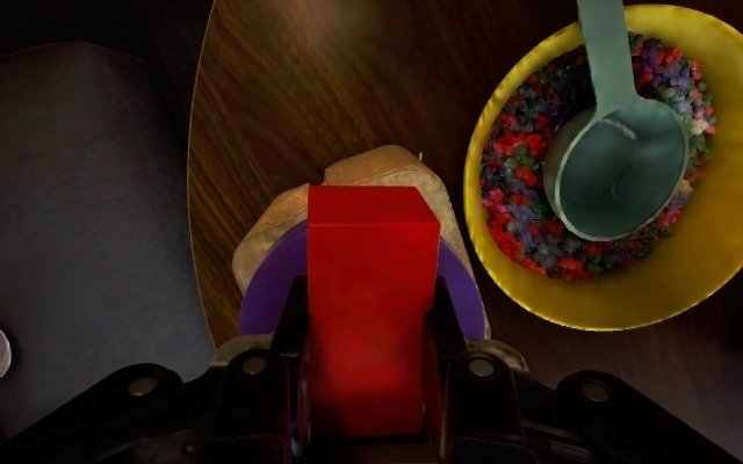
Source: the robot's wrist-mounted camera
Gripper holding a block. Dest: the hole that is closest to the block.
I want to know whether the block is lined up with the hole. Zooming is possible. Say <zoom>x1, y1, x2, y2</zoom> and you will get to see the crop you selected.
<zoom>200, 100, 560, 460</zoom>
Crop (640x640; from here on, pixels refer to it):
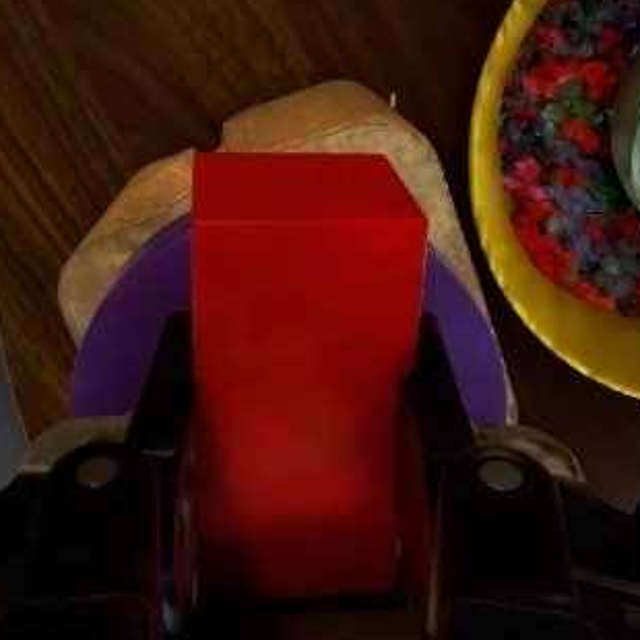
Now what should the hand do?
Tilt the block's tail end 7° away from the camera, pivoting on its leading end. Roll it 4° clockwise, as seen from its tail end. Move the block 2 mm right. Then push it straight in.
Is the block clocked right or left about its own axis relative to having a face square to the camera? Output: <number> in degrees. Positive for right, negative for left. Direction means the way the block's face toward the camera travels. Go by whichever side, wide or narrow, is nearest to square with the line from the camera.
7
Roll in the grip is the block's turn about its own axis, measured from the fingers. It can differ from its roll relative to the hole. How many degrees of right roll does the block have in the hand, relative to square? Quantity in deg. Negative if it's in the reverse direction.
6
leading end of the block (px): (288, 532)
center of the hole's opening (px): (300, 545)
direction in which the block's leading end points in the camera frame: [-0.04, 0.93, 0.37]
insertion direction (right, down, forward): [-0.01, 0.97, 0.25]
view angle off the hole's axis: 56°
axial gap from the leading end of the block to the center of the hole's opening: 2 mm
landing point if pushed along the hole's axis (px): (288, 545)
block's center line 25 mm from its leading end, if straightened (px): (288, 388)
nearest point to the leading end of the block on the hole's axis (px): (300, 532)
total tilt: 8°
